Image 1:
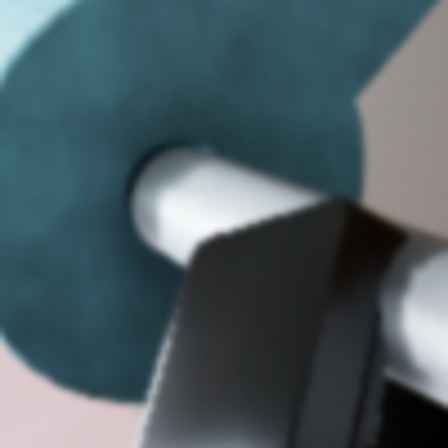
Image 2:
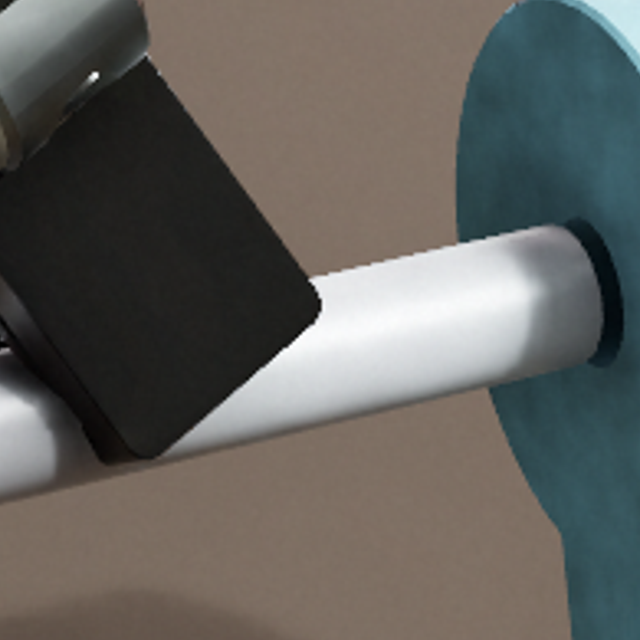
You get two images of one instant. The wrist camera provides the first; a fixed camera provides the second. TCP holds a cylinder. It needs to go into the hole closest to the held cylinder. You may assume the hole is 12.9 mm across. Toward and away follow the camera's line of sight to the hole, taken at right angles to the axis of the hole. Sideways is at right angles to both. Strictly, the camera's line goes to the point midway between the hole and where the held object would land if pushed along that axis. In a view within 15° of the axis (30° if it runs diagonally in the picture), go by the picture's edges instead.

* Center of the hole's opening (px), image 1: (176, 194)
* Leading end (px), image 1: (181, 200)
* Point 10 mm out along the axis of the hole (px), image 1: (219, 217)
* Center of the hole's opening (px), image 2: (588, 292)
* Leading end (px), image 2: (566, 293)
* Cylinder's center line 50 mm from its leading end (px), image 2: (37, 418)
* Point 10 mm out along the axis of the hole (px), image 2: (482, 315)
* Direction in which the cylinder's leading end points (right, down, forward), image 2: [0.82, -0.18, 0.54]
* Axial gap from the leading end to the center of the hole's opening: 2.1 mm
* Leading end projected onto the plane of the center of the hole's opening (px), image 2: (589, 289)
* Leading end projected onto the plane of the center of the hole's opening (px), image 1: (173, 195)
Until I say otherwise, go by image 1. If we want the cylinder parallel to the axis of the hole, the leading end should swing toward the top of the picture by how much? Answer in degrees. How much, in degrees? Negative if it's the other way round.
1
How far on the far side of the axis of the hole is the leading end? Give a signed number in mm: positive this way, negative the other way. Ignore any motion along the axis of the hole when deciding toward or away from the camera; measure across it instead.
-0.4
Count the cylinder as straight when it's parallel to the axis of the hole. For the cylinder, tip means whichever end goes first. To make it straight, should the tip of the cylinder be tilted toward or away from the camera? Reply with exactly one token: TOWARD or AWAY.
TOWARD
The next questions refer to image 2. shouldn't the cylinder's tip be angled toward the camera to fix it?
yes
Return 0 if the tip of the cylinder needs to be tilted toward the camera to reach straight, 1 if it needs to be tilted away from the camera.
0
